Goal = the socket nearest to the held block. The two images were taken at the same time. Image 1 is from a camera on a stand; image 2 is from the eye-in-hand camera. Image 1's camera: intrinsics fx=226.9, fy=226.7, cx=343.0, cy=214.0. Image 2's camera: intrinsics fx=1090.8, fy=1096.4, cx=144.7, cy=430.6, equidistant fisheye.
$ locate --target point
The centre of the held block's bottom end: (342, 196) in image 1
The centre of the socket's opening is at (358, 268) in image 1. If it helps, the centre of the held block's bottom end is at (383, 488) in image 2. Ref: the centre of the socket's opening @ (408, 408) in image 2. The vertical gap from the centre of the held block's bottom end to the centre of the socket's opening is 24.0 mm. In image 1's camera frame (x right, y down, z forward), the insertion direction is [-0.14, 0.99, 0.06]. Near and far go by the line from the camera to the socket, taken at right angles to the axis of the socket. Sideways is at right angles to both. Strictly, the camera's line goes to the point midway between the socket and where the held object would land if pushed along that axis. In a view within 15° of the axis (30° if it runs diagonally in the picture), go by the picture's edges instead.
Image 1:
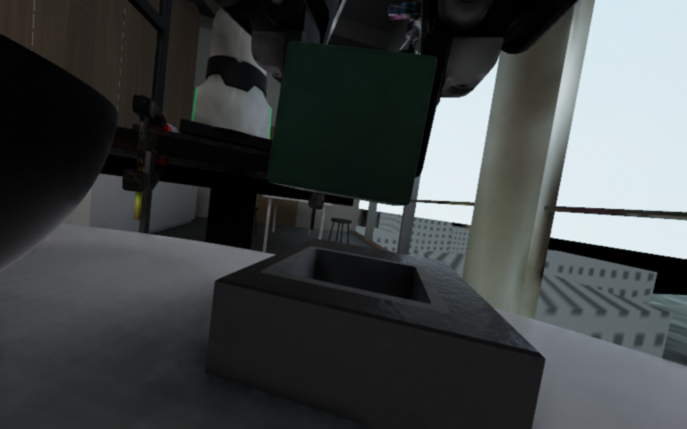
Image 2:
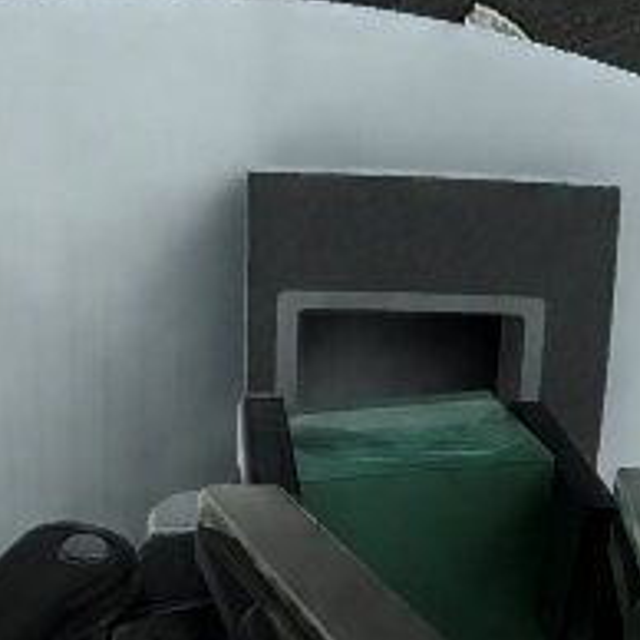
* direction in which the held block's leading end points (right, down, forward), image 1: [-0.17, 0.98, 0.06]
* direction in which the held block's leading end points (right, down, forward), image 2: [0.04, -0.28, 0.96]
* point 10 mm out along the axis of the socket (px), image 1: (362, 240)
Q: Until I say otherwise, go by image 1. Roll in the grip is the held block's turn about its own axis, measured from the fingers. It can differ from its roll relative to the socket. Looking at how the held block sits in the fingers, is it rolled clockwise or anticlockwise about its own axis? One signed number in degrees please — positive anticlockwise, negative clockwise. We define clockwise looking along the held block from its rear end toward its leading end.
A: +6
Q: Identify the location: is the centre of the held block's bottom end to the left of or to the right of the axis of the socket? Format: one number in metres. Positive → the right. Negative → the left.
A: -0.009
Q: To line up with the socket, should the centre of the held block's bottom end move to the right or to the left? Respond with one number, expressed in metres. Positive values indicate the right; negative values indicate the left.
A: +0.009
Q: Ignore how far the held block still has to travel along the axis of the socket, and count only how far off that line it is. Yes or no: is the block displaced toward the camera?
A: Yes
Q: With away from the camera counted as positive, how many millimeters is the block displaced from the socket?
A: -6 mm
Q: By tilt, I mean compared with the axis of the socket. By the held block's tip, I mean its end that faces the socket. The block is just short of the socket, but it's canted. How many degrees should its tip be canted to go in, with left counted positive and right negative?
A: -2°
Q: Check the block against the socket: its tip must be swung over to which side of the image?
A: Right
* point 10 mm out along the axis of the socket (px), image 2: (417, 423)
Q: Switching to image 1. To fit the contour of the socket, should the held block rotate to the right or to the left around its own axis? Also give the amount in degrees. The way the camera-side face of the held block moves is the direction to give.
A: left, 5 deg
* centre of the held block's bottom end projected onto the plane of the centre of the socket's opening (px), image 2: (366, 444)
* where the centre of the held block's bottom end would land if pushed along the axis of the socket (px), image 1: (331, 270)
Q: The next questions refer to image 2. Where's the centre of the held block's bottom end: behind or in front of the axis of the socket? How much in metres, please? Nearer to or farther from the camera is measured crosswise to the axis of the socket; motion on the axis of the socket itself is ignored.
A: behind, 0.003 m
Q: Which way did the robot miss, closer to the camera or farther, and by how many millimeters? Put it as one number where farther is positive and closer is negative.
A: +3 mm
